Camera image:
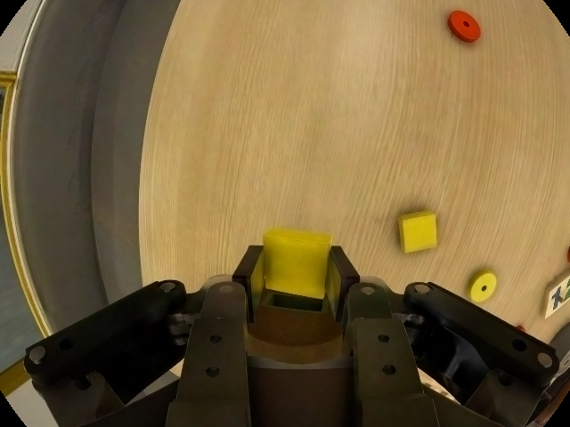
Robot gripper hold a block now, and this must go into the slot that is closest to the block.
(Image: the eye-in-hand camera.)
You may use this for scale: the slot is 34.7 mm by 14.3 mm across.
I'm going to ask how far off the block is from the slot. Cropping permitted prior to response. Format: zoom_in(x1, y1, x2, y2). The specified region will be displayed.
zoom_in(200, 180, 380, 360)
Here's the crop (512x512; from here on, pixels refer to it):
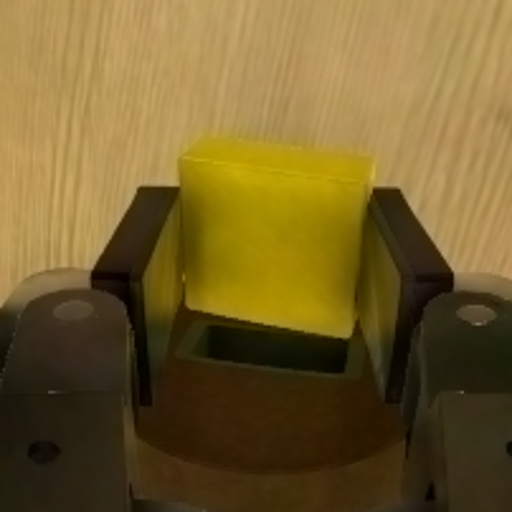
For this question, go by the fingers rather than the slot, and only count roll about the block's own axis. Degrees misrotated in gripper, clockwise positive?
+16.4°
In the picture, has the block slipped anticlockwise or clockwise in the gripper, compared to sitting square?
clockwise
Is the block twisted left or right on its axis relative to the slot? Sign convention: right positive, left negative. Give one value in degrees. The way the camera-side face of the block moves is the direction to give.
-4.4
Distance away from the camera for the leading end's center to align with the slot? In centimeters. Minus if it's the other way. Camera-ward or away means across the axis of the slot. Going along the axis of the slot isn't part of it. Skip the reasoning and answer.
2.0
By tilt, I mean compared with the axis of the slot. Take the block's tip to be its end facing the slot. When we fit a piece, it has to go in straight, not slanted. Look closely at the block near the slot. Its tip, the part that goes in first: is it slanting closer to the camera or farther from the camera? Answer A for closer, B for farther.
B
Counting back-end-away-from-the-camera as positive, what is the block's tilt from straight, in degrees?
-7.0 degrees
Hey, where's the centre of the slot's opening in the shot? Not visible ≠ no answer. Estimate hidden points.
(271, 348)
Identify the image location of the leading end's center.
(272, 309)
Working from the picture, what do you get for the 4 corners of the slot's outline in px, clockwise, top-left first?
(207, 323), (350, 339), (344, 374), (189, 355)
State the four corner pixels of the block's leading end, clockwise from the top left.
(204, 278), (360, 306), (350, 342), (183, 310)
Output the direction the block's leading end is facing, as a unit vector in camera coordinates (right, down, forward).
[0.00, 0.94, 0.33]
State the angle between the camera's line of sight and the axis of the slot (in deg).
55.3°
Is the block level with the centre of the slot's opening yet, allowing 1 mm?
no
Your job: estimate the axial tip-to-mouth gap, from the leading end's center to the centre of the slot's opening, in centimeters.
2.3 cm
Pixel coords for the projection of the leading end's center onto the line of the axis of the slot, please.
(273, 261)
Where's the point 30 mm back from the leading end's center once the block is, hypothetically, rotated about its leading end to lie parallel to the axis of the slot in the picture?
(274, 158)
